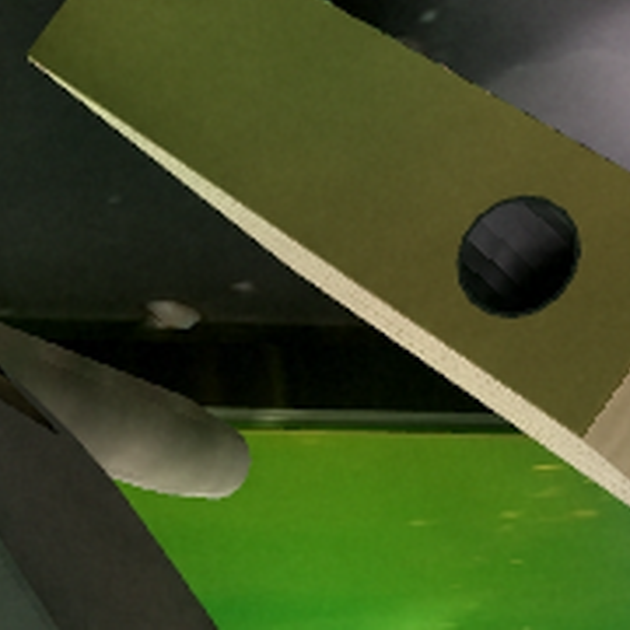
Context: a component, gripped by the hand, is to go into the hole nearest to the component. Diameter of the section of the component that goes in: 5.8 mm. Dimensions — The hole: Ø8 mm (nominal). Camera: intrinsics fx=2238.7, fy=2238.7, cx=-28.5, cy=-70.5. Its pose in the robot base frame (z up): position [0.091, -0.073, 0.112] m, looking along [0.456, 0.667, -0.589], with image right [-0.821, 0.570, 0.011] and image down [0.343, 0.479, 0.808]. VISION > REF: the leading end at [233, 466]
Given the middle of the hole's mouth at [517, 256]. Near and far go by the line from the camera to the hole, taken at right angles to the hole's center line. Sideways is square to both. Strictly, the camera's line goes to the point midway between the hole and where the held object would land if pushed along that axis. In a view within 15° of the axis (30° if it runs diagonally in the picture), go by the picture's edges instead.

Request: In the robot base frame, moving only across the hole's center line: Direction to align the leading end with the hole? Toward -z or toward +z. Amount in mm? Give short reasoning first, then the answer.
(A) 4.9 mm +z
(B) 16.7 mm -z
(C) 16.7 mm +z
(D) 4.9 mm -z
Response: Move toward the bottom of the picture ≈ -21.7 mm, along [0.76, 0.00, 0.65]
Move further from the camera ≈ 3.4 mm, along [0.65, 0.00, -0.76]
z: -21.7 × 0.65 + 3.4 × -0.76 = -16.7 mm
Answer: B
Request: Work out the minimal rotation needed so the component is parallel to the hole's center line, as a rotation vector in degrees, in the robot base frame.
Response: [9, 0, 0]
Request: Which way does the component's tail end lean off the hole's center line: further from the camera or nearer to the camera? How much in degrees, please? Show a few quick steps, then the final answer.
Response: Leading end at [233, 466]
20 mm back along its center line: [57, 405]
If it were straight, that would be at [54, 350]
The difference has a component of 33.4 px nearer to the camera
At about 14.4 px/mm, that's 33.4 / 14.4 = 2.3 mm
Its tail end leans asin(2.3 / 20) = 7° that way, so its leading end points further from the camera
Answer: nearer, 7°
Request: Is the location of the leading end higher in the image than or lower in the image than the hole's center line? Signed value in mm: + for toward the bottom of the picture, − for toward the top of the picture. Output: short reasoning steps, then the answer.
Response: Leading end at [233, 466], hole at [517, 256]
Gap along the axis ≈ 15.9 mm
Pushed straight in, it lands at [353, 544]
Its miss has a component of 327.8 px toward the bottom of the picture
Scale that way ≈ 15.09 px/mm
Offset = 327.8 / 15.09 = 21.7 mm
Answer: 21.7
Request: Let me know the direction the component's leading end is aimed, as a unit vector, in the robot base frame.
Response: [0.00, 0.99, -0.16]
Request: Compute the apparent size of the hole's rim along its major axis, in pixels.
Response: 120 px
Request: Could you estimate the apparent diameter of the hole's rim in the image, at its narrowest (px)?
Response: 104 px
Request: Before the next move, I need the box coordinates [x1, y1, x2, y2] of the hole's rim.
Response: [461, 200, 574, 312]
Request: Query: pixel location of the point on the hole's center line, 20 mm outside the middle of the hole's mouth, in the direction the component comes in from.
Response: [384, 131]
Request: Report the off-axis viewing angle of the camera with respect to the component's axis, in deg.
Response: 30°
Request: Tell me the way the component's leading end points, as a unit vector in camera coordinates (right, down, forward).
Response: [0.57, 0.35, 0.75]
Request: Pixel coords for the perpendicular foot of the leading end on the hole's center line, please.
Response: [413, 158]
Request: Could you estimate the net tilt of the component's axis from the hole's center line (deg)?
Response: 9°
